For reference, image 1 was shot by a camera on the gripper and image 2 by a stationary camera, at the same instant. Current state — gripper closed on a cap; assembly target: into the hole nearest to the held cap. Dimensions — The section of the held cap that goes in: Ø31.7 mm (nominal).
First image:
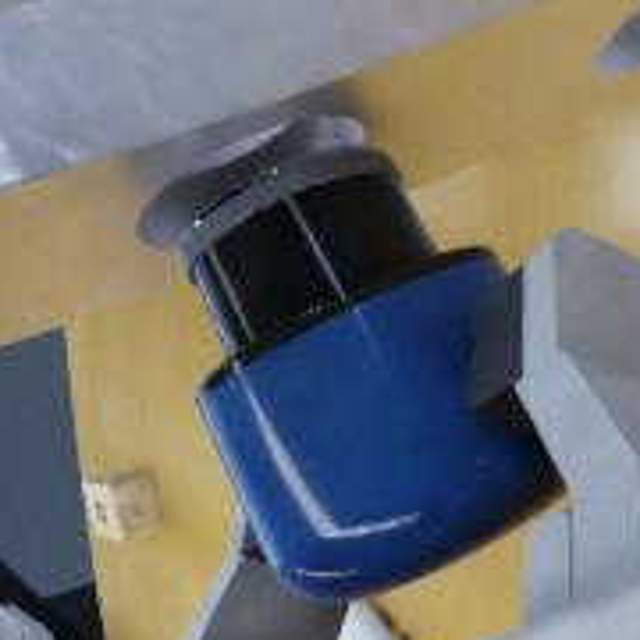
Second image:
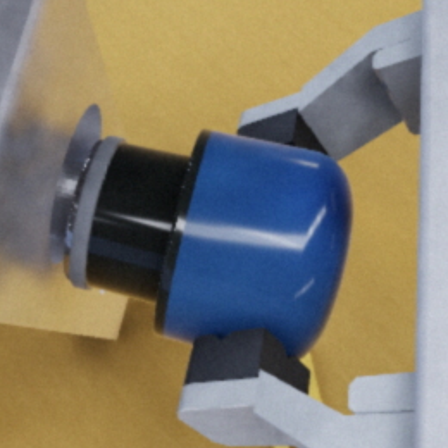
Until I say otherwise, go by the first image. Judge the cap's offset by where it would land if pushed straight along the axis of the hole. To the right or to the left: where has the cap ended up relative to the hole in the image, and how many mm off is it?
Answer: To the right, 3 mm
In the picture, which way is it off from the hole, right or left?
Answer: right
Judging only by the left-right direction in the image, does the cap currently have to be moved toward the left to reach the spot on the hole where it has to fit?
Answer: Yes
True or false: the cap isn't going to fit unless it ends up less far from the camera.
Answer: True
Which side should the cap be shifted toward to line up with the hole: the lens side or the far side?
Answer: the lens side
